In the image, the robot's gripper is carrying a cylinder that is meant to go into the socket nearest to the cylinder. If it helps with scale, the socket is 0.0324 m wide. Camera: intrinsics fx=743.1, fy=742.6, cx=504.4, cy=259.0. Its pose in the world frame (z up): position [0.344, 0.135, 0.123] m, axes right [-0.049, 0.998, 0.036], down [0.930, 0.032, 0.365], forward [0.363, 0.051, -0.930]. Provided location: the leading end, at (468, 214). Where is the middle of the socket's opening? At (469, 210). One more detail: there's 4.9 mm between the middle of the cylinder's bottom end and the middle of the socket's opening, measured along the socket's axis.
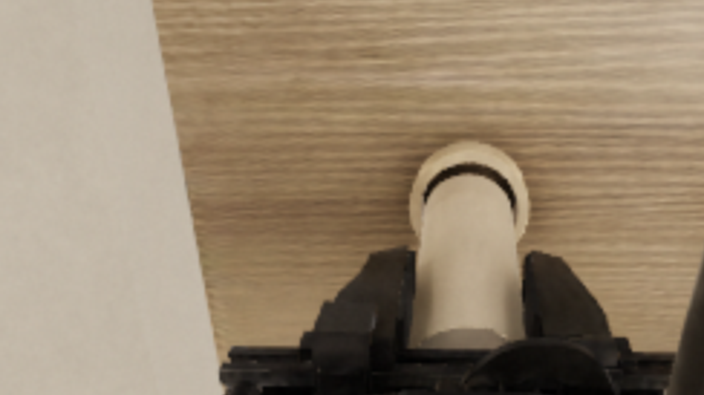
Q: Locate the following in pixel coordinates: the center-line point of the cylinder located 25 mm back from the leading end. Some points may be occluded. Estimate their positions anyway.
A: (468, 249)

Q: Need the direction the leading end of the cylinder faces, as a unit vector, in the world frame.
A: [-0.11, -0.01, -0.99]

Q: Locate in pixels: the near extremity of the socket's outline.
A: (470, 162)

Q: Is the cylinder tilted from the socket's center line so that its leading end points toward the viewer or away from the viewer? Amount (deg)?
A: Toward, 7°

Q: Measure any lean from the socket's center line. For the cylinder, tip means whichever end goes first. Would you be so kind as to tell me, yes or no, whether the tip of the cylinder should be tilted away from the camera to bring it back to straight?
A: Yes

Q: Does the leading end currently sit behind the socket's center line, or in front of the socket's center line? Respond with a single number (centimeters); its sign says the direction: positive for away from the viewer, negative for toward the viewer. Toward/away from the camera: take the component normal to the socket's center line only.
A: 0.01

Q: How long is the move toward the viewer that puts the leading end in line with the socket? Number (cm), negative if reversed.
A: 0.01

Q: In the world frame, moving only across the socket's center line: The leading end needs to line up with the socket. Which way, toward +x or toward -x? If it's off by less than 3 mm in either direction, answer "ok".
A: ok

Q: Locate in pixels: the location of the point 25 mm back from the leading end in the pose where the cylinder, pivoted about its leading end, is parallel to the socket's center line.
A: (467, 240)

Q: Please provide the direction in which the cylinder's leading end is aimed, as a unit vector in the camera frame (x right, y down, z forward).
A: [-0.04, -0.47, 0.88]

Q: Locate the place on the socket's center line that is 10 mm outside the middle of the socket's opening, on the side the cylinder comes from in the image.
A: (469, 219)

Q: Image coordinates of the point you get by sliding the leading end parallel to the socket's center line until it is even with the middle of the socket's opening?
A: (468, 210)
